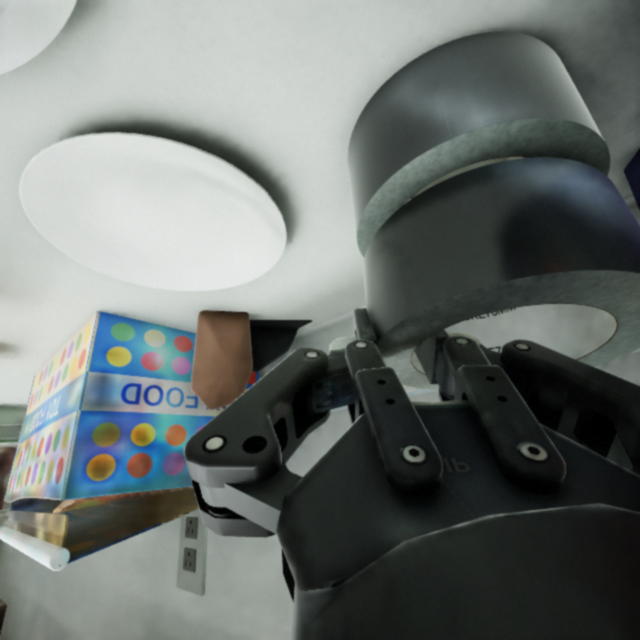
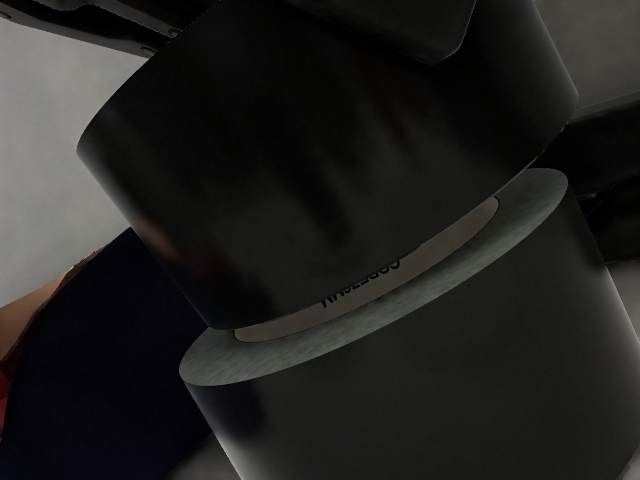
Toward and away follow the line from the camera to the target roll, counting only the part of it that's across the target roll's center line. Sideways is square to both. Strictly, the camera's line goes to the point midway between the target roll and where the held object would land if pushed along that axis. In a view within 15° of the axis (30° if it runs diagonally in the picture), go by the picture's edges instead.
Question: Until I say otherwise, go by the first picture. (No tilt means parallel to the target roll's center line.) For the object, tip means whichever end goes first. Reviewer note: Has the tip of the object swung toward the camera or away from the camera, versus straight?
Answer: The tip has swung 7° away from the camera.
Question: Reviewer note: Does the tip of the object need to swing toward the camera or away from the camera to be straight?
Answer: The tip needs to swing 7° toward the camera.
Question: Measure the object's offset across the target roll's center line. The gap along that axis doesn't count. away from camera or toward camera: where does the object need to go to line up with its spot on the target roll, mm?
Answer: toward camera, 13.4 mm
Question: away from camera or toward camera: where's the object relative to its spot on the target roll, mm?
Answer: away from camera, 13.4 mm
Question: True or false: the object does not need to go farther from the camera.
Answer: True
